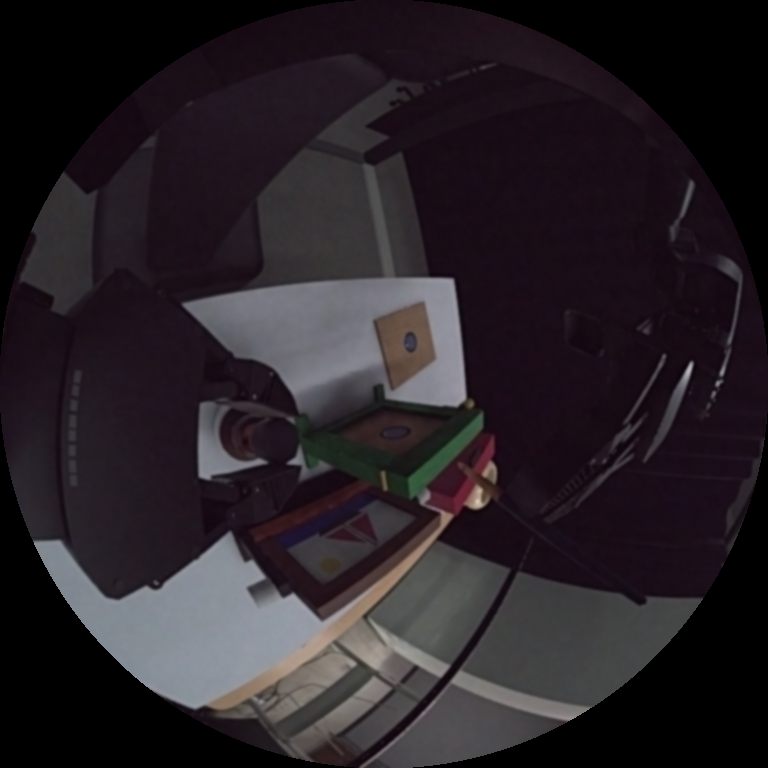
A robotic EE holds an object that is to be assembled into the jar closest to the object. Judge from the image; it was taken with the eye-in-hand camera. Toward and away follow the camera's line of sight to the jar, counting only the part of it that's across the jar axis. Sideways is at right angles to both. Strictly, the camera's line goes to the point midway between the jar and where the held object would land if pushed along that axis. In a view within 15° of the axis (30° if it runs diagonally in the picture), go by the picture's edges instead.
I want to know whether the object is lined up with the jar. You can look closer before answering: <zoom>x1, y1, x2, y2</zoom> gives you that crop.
<zoom>210, 390, 310, 490</zoom>
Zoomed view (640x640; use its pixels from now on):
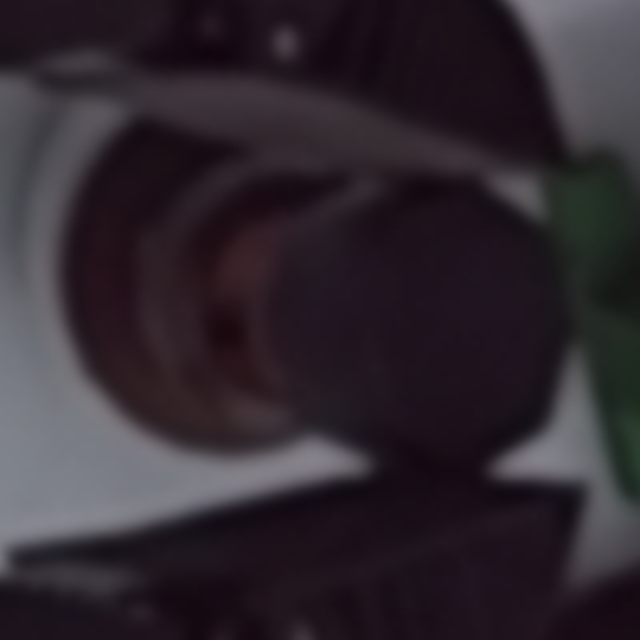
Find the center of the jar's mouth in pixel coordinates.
[296, 306]
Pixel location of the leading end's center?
[310, 323]
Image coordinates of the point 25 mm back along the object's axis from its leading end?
[452, 326]
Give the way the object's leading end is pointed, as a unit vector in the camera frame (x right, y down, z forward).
[-0.91, 0.13, 0.40]
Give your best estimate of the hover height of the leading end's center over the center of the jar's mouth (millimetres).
10.4 mm
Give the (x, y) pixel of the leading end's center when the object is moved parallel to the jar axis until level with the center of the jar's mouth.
[279, 302]
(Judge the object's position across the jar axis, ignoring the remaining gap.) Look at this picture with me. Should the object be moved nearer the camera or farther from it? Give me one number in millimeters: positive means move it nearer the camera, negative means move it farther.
-2.2 mm
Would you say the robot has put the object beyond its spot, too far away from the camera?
No
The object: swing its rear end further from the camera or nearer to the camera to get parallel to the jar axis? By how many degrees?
Nearer, 8°
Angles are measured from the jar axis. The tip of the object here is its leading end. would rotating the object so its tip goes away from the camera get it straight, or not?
yes
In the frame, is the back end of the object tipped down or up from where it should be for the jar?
up
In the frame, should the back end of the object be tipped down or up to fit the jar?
down
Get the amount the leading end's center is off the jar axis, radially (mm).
2.3 mm
